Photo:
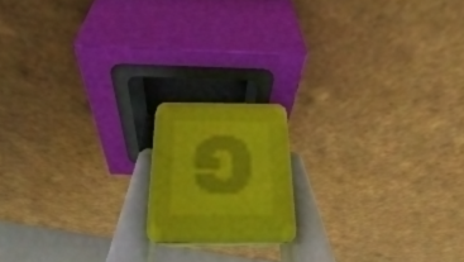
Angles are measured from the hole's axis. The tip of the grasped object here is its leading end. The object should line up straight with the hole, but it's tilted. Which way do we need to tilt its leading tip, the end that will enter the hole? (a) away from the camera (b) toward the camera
a
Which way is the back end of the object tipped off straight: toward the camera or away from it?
The back end is tipped away from the camera.
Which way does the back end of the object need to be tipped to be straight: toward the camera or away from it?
The back end needs to be tipped toward the camera.
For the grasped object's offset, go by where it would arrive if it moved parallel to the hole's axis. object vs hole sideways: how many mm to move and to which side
8.9 mm, left
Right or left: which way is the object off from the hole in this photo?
It's off to the right.
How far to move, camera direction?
8.5 mm away from the camera.
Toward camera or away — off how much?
8.5 mm toward the camera.
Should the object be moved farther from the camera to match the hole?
Yes
